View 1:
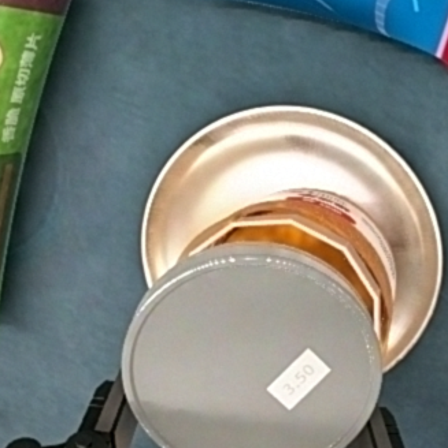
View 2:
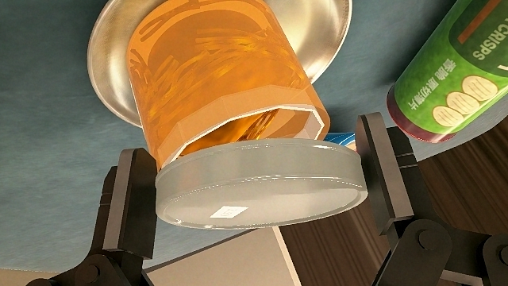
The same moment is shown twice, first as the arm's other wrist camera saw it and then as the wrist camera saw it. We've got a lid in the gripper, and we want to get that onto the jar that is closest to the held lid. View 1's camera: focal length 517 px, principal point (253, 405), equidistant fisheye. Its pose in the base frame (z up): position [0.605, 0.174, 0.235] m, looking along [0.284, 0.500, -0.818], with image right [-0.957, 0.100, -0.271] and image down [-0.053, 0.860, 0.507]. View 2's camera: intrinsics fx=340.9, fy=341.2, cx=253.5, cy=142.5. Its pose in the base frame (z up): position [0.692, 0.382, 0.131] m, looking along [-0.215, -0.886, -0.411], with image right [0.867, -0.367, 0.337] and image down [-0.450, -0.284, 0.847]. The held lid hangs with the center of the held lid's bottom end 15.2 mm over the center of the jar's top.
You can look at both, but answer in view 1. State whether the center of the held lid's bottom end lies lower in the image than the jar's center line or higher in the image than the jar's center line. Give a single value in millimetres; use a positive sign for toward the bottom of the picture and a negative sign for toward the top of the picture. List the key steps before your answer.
Leading end at (252, 362), jar at (271, 325)
Gap along the axis ≈ 15.2 mm
Pushed straight on, it lands at (263, 344)
Its miss has a component of 19.8 px toward the bottom of the picture
Scale that way ≈ 2.53 px/mm
Offset = 19.8 / 2.53 = 7.8 mm
So: 7.8
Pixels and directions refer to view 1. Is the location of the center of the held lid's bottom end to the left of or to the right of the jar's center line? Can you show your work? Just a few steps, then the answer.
Leading end at (252, 362), jar at (271, 325)
Gap along the axis ≈ 15.2 mm
Pushed straight on, it lands at (263, 344)
Its miss has a component of 7.9 px left
Scale that way ≈ 2.72 px/mm
Offset = 7.9 / 2.72 = 2.9 mm
So: left
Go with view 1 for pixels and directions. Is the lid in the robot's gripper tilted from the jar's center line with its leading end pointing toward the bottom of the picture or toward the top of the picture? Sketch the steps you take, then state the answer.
Leading end at (252, 362)
10 mm back along its center line: (251, 377)
If it were straight, that would be at (243, 376)
The difference has a component of 1.0 px toward the bottom of the picture
At about 2.72 px/mm, that's 1.0 / 2.72 = 0.4 mm
Its tail end leans asin(0.4 / 10) = 2° that way, so its leading end points toward the top of the picture
So: up
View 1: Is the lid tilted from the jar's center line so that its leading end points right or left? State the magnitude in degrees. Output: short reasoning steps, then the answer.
Leading end at (252, 362)
10 mm back along its center line: (251, 377)
If it were straight, that would be at (243, 376)
The difference has a component of 7.7 px right
At about 3.01 px/mm, that's 7.7 / 3.01 = 2.6 mm
Its tail end leans asin(2.6 / 10) = 15° that way, so its leading end points left
So: left, 15°
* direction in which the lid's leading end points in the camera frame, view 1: [0.01, -0.56, 0.83]
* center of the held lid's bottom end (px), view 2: (259, 180)
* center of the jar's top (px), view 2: (247, 157)
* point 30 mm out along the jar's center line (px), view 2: (270, 217)
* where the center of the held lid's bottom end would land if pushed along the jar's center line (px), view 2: (247, 149)
